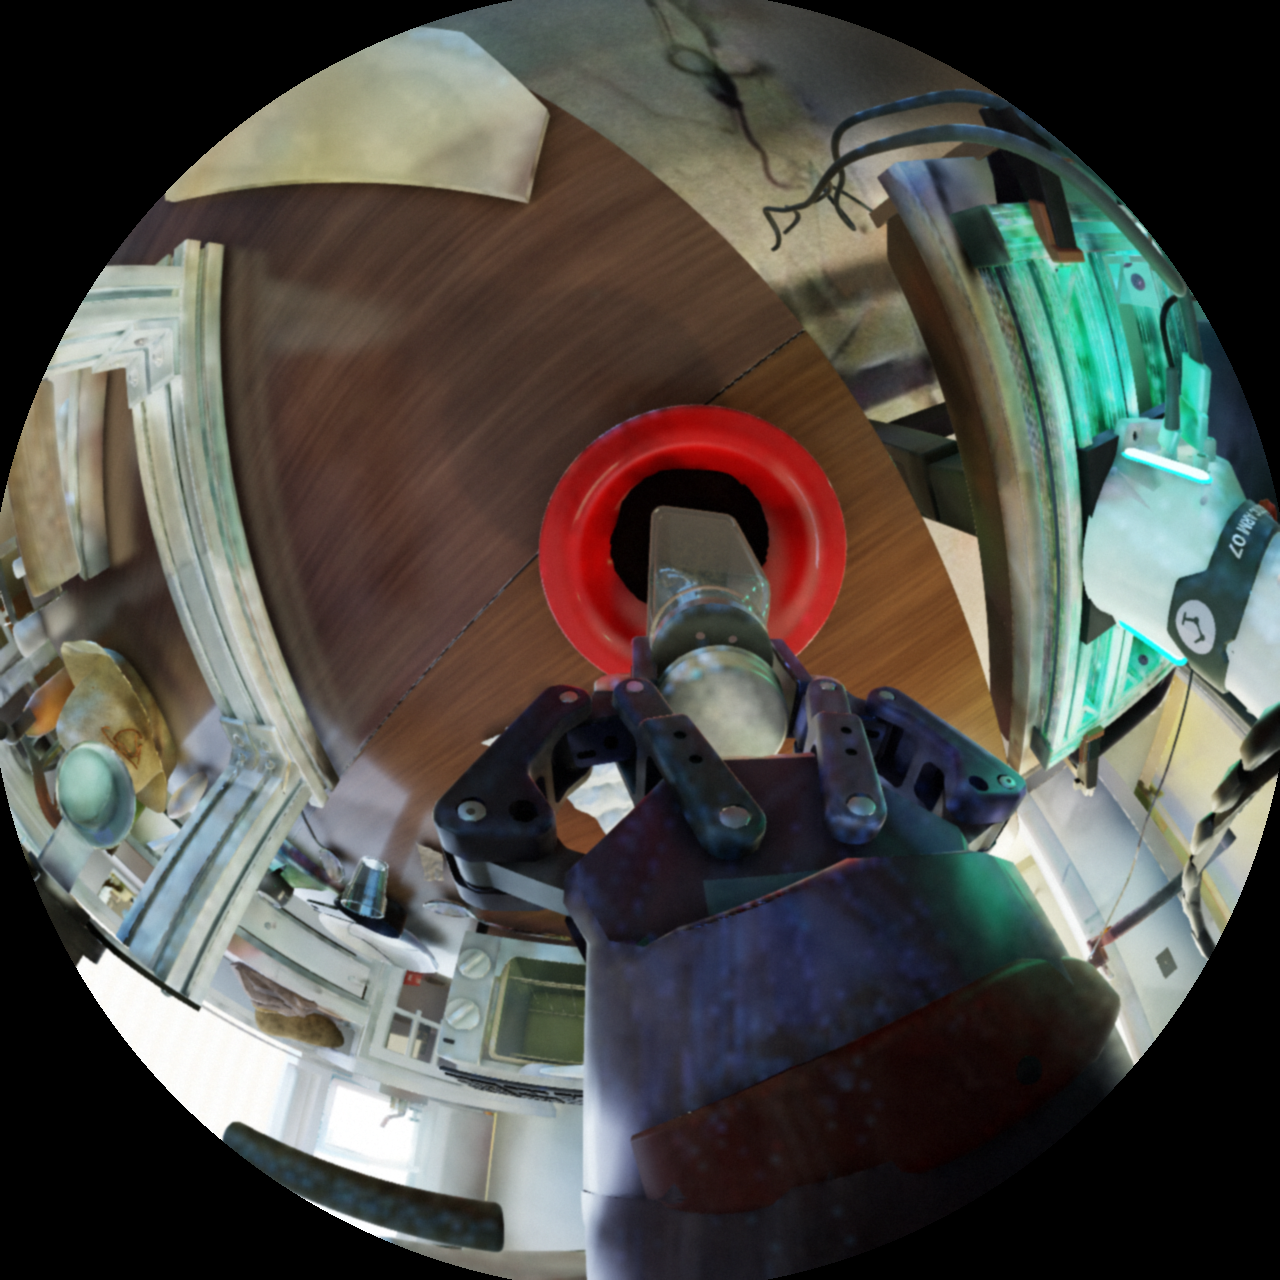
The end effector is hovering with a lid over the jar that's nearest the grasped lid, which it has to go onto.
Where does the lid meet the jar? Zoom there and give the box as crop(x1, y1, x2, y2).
crop(560, 530, 840, 810)
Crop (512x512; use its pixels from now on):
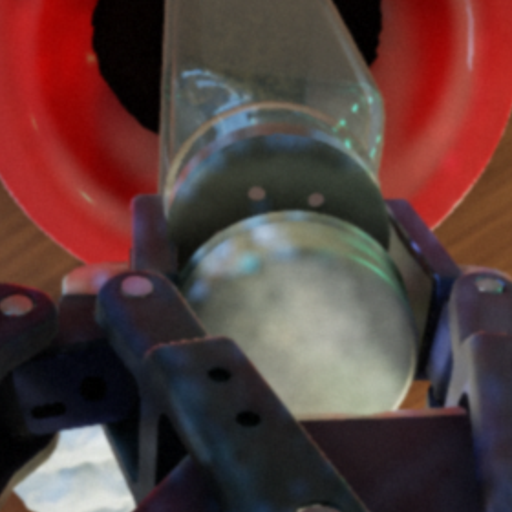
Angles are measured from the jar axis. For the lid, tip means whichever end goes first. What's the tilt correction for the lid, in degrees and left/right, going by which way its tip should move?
3° right
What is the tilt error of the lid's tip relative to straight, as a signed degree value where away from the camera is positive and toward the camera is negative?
+5°
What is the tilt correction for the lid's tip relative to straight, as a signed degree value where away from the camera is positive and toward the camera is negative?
-5°
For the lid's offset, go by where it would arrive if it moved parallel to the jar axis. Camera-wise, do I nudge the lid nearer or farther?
nearer
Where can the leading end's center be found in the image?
(290, 326)
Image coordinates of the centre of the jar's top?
(280, 245)
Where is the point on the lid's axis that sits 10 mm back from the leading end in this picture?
(300, 357)
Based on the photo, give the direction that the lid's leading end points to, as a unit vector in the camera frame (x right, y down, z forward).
[-0.01, -0.41, 0.91]
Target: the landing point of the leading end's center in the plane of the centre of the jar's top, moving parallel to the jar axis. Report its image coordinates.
(287, 310)
